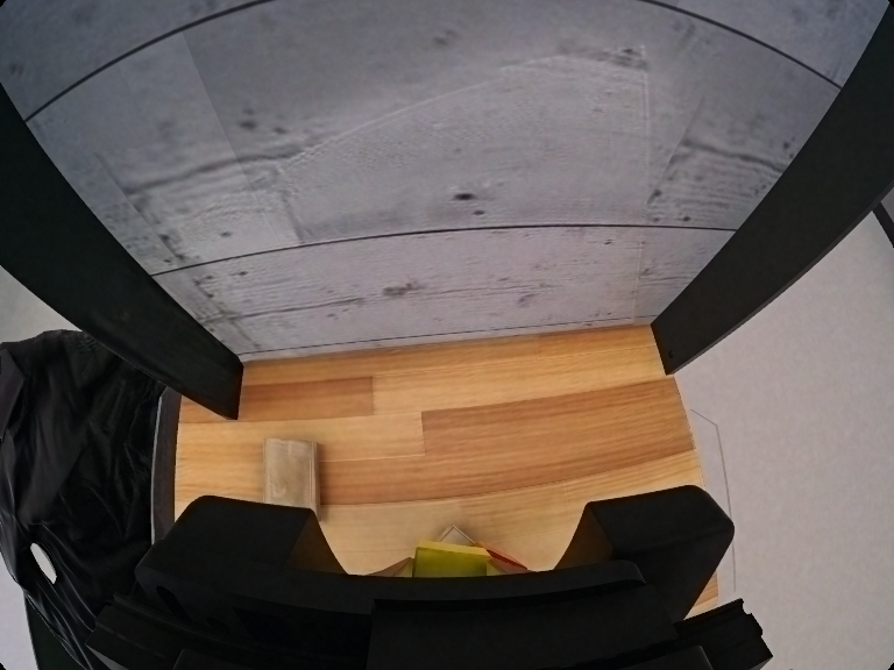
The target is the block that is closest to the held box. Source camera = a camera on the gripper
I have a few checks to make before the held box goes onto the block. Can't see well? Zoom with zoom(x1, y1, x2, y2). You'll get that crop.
zoom(310, 420, 560, 670)
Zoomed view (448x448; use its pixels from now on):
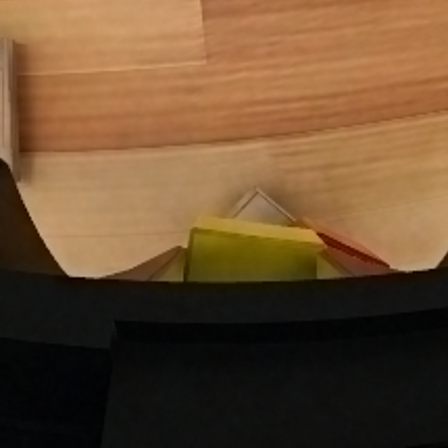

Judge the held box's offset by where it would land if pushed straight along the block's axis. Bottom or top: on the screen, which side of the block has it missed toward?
top

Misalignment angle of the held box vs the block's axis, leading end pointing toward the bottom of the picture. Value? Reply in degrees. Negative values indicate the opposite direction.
0

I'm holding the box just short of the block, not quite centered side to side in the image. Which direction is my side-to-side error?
Leftward.

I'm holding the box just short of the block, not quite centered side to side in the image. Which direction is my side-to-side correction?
Rightward.

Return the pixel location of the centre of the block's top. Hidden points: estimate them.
(319, 310)

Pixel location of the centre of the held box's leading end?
(248, 278)

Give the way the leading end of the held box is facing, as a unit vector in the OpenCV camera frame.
[0.00, 0.43, 0.90]

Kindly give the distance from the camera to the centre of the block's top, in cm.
18.5 cm

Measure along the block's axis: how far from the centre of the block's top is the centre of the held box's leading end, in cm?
0.4 cm

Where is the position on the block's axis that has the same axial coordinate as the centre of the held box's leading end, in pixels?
(321, 313)

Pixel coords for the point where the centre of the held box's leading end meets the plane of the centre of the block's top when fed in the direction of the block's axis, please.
(248, 275)
